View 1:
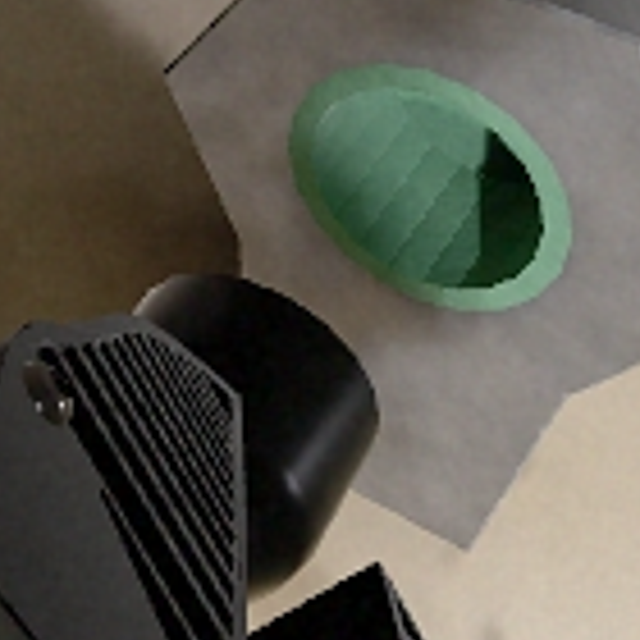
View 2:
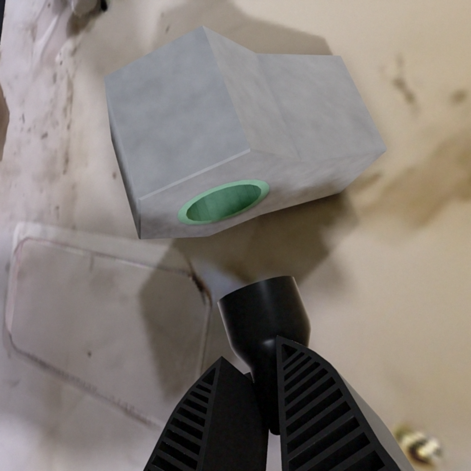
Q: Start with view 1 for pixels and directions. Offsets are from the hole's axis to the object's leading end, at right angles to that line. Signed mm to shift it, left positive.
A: -2.5 mm

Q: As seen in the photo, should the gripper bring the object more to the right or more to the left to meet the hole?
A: It should bring it more to the right.

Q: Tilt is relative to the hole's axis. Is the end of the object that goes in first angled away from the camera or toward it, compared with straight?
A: away

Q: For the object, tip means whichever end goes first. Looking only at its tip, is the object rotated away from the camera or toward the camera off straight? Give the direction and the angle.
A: Away from the camera, 3°

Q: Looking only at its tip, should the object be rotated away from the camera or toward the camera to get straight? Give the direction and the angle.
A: Toward the camera, 3°

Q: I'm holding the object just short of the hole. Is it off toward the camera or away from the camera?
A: It's off away from the camera.

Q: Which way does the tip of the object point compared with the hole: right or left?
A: Left

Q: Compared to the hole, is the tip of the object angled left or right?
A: Left.

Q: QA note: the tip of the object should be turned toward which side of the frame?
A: Right
